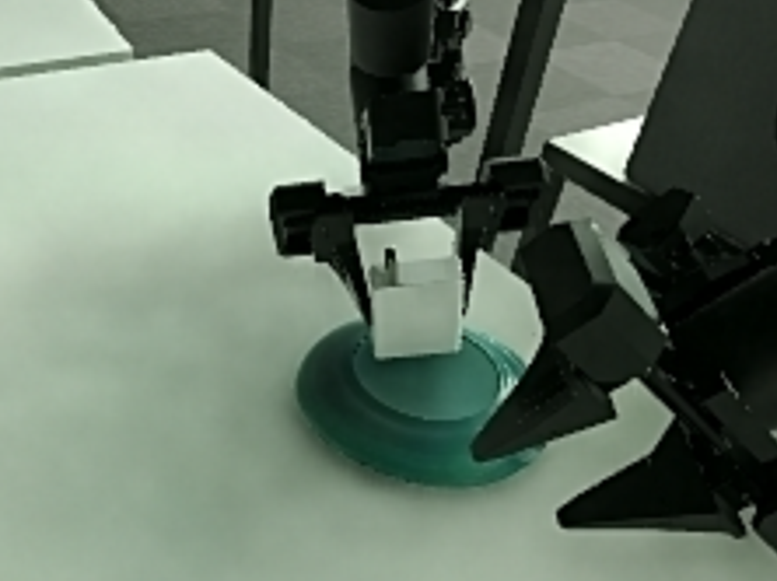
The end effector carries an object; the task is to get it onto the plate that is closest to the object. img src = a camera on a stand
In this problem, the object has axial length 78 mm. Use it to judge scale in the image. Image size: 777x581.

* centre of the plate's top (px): (424, 369)
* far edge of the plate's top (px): (435, 322)
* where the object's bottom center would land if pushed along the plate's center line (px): (412, 353)
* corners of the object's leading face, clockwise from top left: (371, 334), (454, 326), (460, 351), (374, 359)
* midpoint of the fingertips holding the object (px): (419, 319)
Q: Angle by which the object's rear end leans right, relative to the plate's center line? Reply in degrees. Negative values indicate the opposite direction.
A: -8.9
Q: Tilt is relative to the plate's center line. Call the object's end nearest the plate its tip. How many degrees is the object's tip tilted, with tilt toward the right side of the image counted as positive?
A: 8.9°
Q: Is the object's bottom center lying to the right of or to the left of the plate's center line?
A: left
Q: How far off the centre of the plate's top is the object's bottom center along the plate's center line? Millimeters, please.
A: Unclear at this size: about 0 to 47 mm. A closer look would help.
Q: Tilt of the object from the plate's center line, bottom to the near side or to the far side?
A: far side
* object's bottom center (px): (414, 343)
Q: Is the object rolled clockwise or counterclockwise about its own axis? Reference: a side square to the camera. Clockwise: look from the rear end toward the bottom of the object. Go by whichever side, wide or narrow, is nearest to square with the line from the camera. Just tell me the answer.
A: counterclockwise
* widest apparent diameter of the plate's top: 165 px
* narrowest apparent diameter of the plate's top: 103 px
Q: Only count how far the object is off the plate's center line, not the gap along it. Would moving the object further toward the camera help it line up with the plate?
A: Yes
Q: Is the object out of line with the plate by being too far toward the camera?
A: No
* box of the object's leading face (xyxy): [371, 326, 460, 359]
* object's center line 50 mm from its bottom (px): (415, 286)
